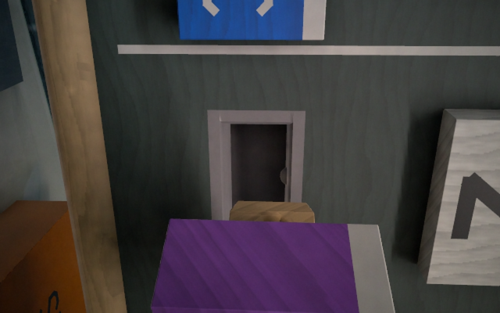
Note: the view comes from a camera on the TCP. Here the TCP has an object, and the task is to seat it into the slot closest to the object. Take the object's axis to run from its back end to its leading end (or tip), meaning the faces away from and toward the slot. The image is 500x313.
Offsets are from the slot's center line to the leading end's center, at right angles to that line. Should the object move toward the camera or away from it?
toward
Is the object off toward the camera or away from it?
away
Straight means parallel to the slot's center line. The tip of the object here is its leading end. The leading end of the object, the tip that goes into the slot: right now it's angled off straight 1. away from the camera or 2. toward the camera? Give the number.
2
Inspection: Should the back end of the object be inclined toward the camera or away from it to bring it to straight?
The back end should be inclined 21.1° toward the camera.
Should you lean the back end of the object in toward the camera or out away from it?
toward
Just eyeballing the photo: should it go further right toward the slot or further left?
It should go further left.
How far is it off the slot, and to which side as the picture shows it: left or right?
5 mm to the right
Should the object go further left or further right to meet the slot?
left
